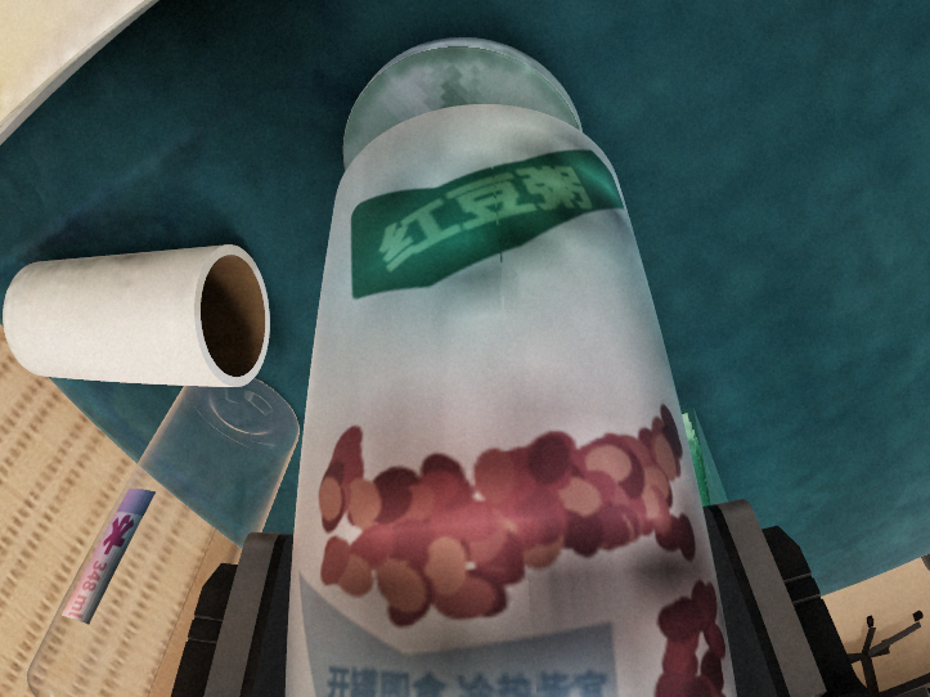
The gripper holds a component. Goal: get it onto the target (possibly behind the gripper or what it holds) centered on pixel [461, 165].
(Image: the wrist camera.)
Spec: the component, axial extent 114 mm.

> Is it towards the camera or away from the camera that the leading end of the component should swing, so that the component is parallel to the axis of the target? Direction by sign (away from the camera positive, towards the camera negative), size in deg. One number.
+14
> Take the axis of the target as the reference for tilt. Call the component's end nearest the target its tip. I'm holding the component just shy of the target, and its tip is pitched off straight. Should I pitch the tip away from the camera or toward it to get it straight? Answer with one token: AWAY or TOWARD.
AWAY
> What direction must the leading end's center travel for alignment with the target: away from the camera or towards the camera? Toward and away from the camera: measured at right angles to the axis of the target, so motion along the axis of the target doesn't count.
Away
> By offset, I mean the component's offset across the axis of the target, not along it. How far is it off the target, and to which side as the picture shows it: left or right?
6.8 mm to the right
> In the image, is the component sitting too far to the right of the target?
Yes
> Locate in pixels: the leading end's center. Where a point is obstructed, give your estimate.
(478, 222)
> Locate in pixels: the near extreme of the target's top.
(485, 47)
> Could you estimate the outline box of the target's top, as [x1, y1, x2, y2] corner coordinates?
[342, 46, 586, 267]
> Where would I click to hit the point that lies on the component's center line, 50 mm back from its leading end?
(494, 428)
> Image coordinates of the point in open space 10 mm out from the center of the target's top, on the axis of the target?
(457, 183)
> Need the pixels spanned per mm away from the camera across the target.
3.3
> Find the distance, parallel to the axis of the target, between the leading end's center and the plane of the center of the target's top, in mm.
29.5 mm
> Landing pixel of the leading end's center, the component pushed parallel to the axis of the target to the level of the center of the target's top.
(488, 165)
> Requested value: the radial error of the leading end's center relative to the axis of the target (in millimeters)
7.1 mm
